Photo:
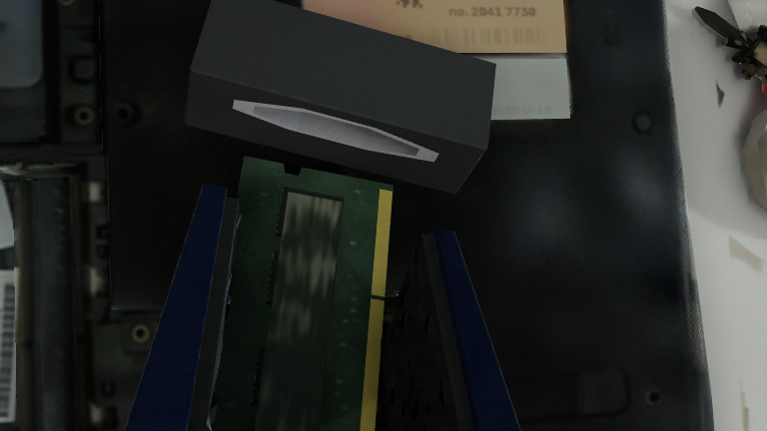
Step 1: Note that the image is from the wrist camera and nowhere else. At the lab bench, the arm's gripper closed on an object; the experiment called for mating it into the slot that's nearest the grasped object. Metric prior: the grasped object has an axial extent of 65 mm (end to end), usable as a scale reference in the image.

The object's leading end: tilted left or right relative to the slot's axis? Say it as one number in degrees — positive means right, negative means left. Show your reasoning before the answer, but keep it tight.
Leading end at (319, 172)
30 mm back along its center line: (301, 316)
If it were straight, that would be at (289, 316)
The difference has a component of 11.8 px right
At about 5.76 px/mm, that's 11.8 / 5.76 = 2.0 mm
Its rear end leans asin(2.0 / 30) = 4° that way, so its leading end points left
Answer: -4
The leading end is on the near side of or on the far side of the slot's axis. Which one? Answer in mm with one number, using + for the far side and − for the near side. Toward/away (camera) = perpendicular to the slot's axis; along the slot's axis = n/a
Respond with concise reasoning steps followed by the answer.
Leading end at (319, 172), slot at (337, 130)
Gap along the axis ≈ 8.9 mm
Pushed straight in, it lands at (327, 133)
Its miss has a component of 5.6 px to the far side
Scale that way ≈ 2.86 px/mm
Offset = 5.6 / 2.86 = 2.0 mm
Answer: 2.0
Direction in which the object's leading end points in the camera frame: [0.07, -0.86, 0.50]
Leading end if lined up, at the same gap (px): (329, 168)
